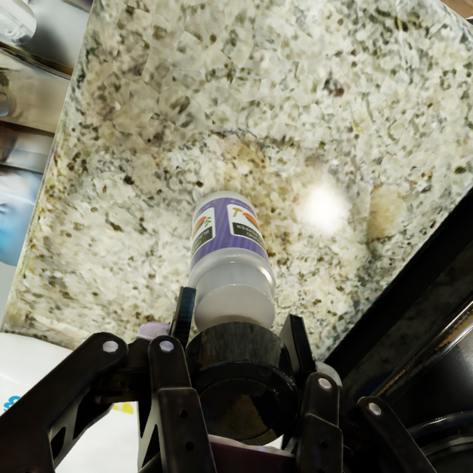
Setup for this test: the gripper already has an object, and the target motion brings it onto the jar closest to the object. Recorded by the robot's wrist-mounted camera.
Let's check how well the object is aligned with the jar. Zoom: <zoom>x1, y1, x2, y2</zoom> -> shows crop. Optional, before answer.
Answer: <zoom>110, 230, 330, 450</zoom>
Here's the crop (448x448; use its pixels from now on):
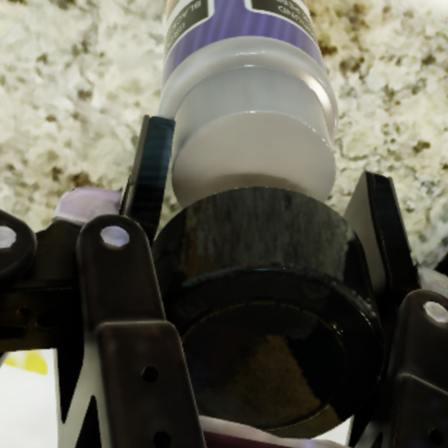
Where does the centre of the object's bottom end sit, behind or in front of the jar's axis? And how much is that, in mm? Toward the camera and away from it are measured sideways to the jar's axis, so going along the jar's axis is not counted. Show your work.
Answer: Leading end at [256, 276], jar at [254, 178]
Gap along the axis ≈ 27.1 mm
Pushed straight on, it lands at [247, 184]
Its miss has a component of 5.8 px away from the viewer
Scale that way ≈ 3.23 px/mm
Offset = 5.8 / 3.23 = 1.8 mm
Answer: behind, 1.8 mm
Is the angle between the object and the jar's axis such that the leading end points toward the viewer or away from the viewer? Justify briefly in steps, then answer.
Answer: If it were straight, the object would be seen about 49° from end-on
It's seen about 43° from end-on
Its back end leans 49 - 43 = 6° toward the viewer, so its leading end points away from the viewer
Answer: away
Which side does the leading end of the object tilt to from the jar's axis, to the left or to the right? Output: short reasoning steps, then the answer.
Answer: Leading end at [256, 276]
20 mm back along its center line: [259, 359]
If it were straight, that would be at [265, 366]
The difference has a component of 4.7 px to the left
At about 5.65 px/mm, that's 4.7 / 5.65 = 0.8 mm
Its back end leans asin(0.8 / 20) = 2° that way, so its leading end points to the right
Answer: right
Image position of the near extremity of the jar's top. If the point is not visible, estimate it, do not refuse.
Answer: [247, 111]
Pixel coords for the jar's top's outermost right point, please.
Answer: [337, 169]
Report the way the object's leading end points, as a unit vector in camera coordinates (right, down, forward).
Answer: [-0.03, -0.39, 0.92]
